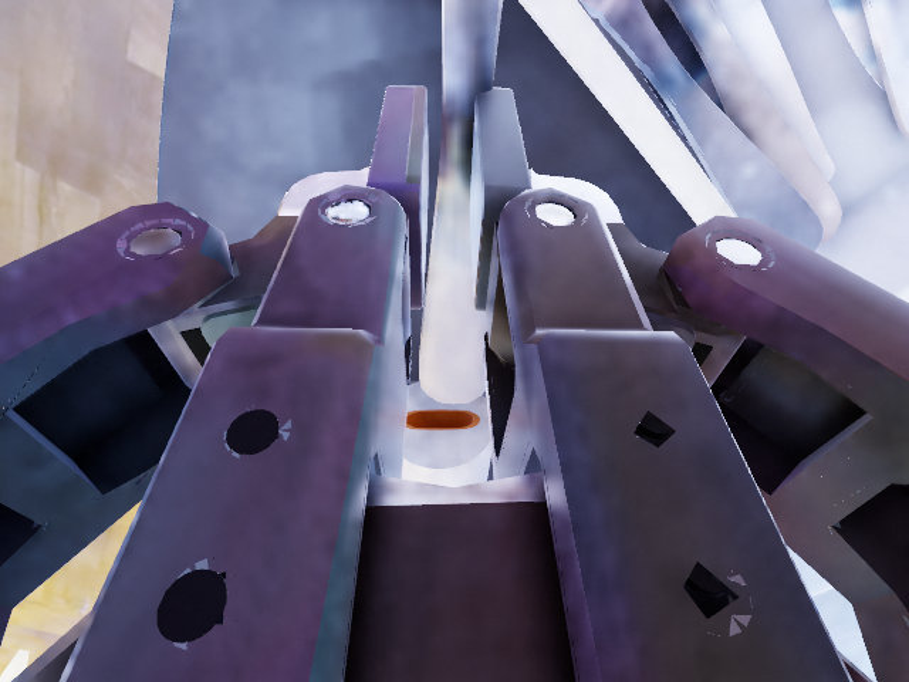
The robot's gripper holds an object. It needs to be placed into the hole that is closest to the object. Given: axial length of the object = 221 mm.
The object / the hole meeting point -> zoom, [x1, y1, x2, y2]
[300, 240, 570, 510]
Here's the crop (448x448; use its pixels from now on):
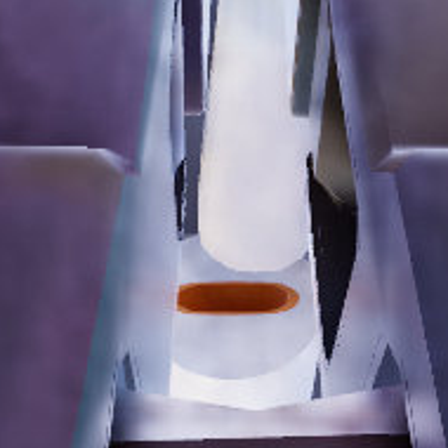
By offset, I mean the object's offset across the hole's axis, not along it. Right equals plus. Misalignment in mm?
4 mm
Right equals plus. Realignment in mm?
-4 mm
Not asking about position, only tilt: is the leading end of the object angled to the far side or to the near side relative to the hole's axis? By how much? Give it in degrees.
0°
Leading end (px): (256, 268)
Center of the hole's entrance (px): (232, 297)
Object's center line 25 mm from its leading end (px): (260, 175)
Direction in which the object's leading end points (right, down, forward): [-0.03, 0.70, 0.71]
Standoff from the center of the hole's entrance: 1.2 cm
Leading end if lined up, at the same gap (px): (232, 262)
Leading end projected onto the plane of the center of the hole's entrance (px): (254, 303)
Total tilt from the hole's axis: 0°
